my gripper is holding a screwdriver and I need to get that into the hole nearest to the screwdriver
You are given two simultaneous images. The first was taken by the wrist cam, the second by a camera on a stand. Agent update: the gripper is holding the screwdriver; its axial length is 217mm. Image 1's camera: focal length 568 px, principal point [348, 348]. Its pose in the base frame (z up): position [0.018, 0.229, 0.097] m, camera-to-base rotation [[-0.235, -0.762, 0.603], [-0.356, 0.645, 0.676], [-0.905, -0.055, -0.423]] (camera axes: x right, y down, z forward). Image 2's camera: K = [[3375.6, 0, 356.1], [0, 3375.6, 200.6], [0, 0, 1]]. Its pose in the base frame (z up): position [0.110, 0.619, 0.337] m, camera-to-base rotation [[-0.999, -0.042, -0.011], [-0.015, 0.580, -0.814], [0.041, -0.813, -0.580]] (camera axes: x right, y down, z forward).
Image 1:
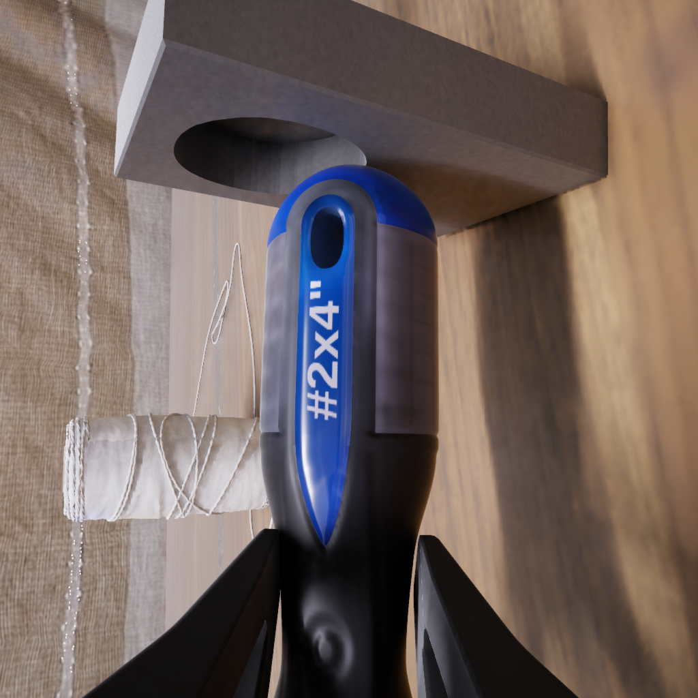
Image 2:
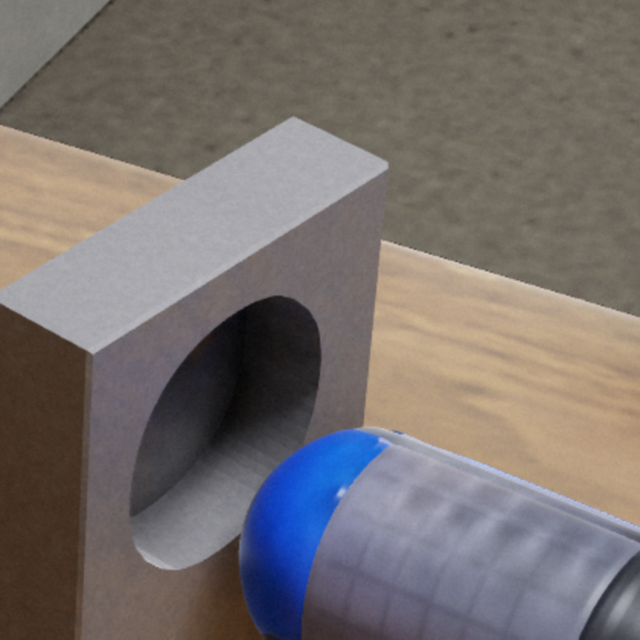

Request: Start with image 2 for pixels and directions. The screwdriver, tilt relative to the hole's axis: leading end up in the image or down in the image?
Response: Down
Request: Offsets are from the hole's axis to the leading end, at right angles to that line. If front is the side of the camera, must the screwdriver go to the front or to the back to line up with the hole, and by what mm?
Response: To the front, 15.4 mm.
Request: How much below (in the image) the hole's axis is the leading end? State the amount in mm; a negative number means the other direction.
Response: 6.8
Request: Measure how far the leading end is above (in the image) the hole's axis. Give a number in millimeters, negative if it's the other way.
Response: -6.8
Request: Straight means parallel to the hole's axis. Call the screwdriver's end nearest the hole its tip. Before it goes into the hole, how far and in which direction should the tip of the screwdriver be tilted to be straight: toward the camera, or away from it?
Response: 2° away from the camera
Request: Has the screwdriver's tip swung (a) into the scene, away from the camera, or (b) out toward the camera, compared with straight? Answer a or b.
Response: b
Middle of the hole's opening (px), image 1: [271, 162]
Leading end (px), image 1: [353, 177]
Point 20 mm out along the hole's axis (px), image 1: [267, 259]
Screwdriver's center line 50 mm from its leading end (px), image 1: [348, 422]
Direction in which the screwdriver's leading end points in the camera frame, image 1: [0.02, -0.98, 0.17]
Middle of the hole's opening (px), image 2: [227, 433]
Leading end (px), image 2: [265, 514]
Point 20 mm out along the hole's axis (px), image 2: [351, 501]
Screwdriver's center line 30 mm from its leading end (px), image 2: [462, 598]
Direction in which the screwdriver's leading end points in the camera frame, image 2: [-0.84, -0.31, 0.44]
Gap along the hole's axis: 2.1 mm
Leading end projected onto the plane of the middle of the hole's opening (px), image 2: [252, 508]
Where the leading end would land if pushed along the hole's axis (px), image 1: [353, 167]
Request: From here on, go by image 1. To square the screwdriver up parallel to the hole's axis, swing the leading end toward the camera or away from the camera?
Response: Toward
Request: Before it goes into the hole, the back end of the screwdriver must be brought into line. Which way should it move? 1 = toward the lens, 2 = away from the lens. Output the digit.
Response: 2
